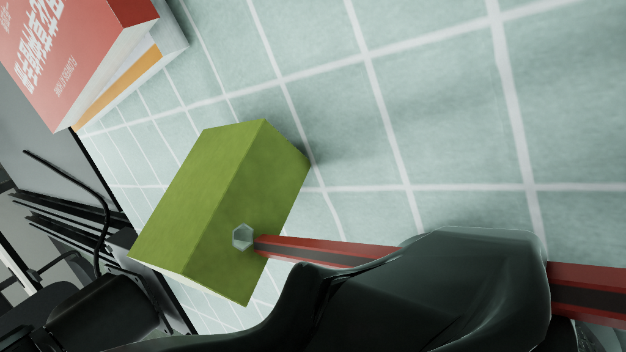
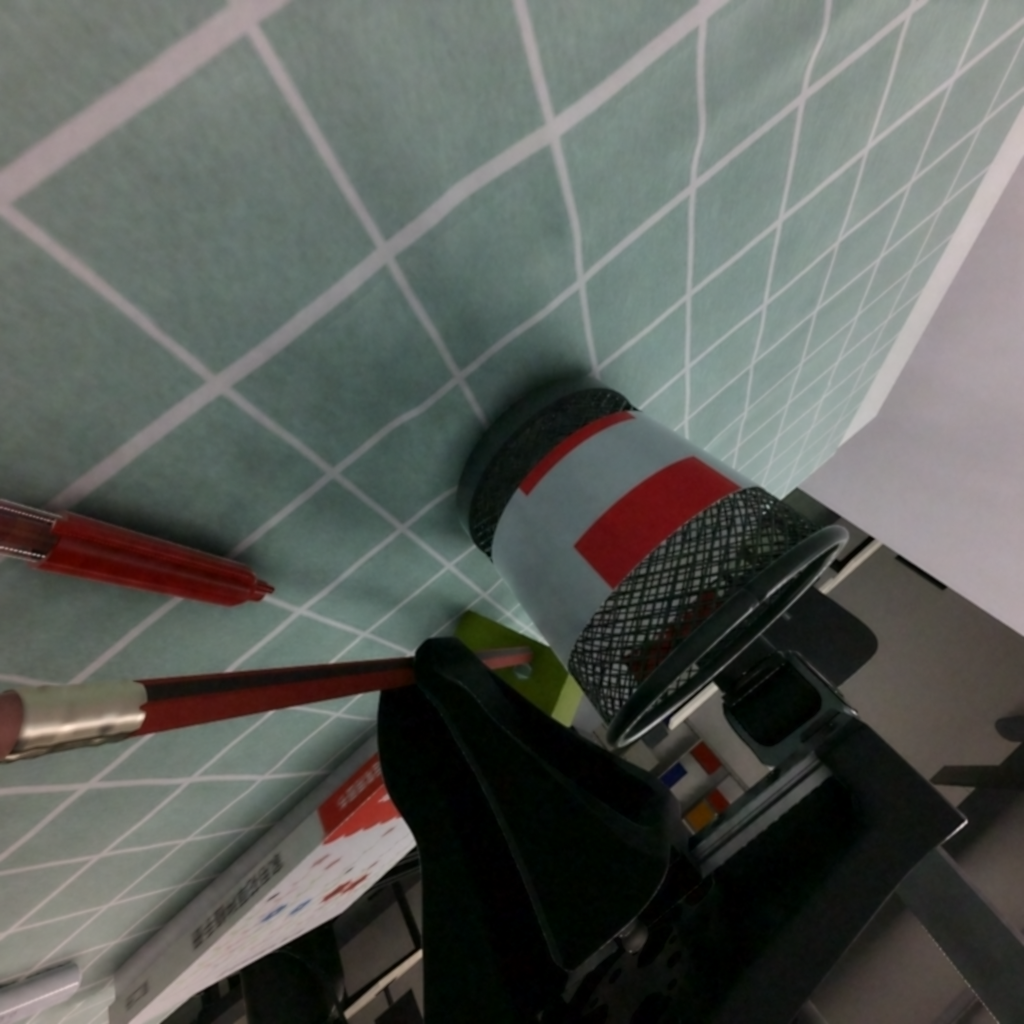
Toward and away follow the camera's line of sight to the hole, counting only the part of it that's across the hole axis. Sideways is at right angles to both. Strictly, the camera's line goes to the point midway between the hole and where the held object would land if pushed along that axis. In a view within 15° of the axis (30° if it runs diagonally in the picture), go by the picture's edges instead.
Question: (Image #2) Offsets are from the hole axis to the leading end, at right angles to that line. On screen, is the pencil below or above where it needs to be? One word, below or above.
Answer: above

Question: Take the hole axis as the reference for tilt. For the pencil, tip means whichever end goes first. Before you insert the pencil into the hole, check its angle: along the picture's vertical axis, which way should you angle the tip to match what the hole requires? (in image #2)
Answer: Down

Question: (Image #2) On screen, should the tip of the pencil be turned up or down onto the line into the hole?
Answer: down

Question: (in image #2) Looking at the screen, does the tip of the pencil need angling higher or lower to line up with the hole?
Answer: Lower
